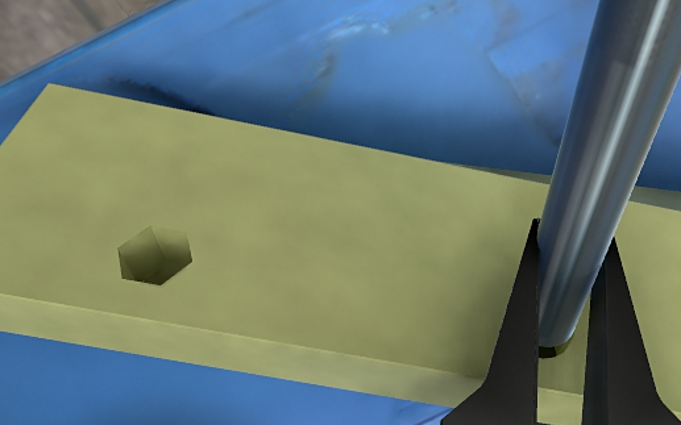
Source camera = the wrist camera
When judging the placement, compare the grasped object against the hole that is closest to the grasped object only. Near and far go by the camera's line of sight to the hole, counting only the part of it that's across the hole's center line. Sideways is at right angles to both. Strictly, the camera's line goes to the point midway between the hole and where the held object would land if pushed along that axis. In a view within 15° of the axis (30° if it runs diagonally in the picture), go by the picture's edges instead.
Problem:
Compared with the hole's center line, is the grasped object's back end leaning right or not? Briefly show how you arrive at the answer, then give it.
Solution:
Leading end at (545, 319)
50 mm back along its center line: (607, 137)
If it were straight, that would be at (635, 153)
The difference has a component of 33.0 px left
At about 7.68 px/mm, that's 33.0 / 7.68 = 4.3 mm
Its back end leans asin(4.3 / 50) = 5° that way, so its leading end points right
=> No
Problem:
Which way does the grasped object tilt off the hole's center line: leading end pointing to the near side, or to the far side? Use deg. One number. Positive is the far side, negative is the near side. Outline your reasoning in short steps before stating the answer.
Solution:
Leading end at (545, 319)
50 mm back along its center line: (607, 137)
If it were straight, that would be at (635, 153)
The difference has a component of 2.4 px to the far side
At about 5.41 px/mm, that's 2.4 / 5.41 = 0.4 mm
Its back end leans asin(0.4 / 50) = 0° that way
=> 0
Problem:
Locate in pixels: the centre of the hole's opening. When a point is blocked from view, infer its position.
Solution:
(540, 325)
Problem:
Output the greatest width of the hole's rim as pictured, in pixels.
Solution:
70
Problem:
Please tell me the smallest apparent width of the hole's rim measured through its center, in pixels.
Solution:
61
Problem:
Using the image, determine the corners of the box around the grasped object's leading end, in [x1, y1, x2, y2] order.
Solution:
[515, 292, 575, 347]
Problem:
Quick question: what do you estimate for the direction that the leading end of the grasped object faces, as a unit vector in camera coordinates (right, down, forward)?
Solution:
[-0.11, 0.62, 0.78]
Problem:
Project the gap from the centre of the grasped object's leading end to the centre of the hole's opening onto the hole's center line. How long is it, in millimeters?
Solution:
3.8 mm
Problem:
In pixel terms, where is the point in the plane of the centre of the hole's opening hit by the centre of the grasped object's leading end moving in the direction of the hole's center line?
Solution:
(541, 327)
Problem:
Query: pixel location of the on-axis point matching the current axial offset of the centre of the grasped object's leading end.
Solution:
(545, 316)
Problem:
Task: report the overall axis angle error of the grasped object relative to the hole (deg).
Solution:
5
